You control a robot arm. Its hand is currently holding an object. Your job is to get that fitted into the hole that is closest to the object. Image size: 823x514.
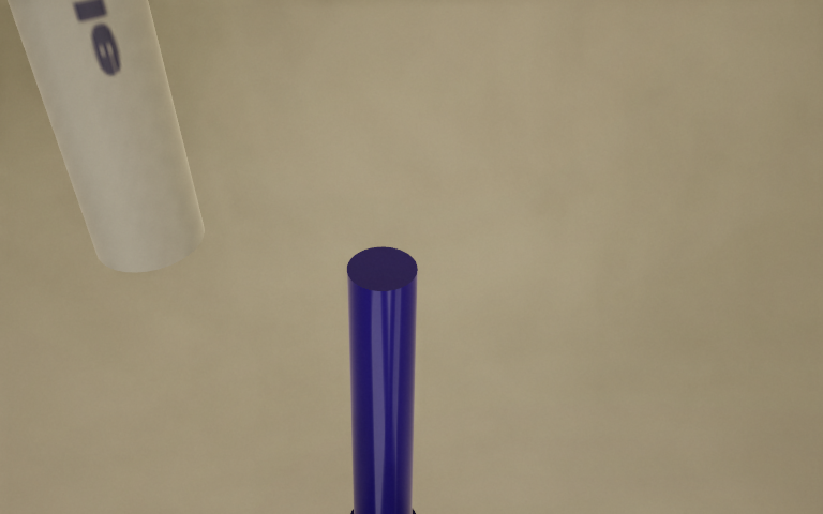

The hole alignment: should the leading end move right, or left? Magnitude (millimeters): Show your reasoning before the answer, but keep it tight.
Leading end at (382,268), hole at (150,238)
Gap along the axis ≈ 7.0 mm
Pushed straight in, it lands at (375,200)
Its miss has a component of 228.3 px right
Scale that way ≈ 12.93 px/mm
Offset = 228.3 / 12.93 = 17.7 mm
Final answer: 17.7 mm left
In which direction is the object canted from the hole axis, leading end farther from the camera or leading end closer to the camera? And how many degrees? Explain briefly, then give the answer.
Leading end at (382,268)
30 mm back along its center line: (382,487)
If it were straight, that would be at (402,488)
The difference has a component of 5.1 px farther from the camera
At about 7.77 px/mm, that's 5.1 / 7.77 = 0.7 mm
Its back end leans asin(0.7 / 30) = 1° that way, so its leading end points closer to the camera
Final answer: 1° closer
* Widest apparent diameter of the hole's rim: 92 px
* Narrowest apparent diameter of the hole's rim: 49 px
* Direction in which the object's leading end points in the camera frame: [0.02, -0.78, -0.62]
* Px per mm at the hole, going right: 13.5
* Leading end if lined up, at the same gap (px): (171,307)
